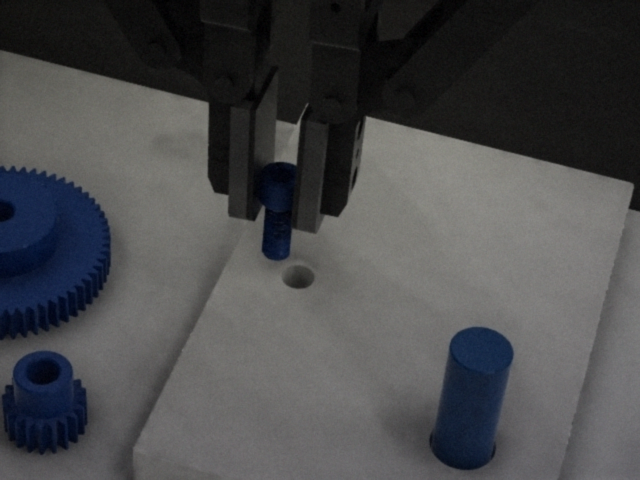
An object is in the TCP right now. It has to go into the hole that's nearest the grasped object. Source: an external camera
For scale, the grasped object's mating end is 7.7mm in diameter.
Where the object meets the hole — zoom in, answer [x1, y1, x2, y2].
[200, 140, 370, 310]
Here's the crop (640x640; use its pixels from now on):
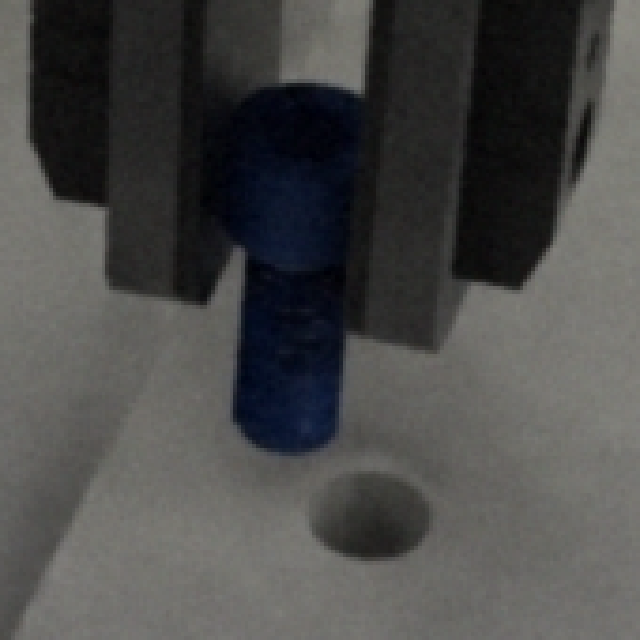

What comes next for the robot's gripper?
Swing the object's tail end 4.7° toward the viewer, pivoting on its bottom. Shift the object 6.7 mm to the right and 1.3 mm away from the viewer. Then guide it straight in.
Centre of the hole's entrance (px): (368, 513)
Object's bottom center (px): (284, 421)
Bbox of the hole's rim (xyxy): [308, 471, 429, 556]
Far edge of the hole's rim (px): (372, 471)
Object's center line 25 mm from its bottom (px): (309, 148)
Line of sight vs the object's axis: 50.7°
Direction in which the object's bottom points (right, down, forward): [-0.09, 0.78, 0.63]
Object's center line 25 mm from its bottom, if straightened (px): (304, 166)
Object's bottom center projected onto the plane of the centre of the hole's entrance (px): (277, 518)
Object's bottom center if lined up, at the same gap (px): (377, 417)
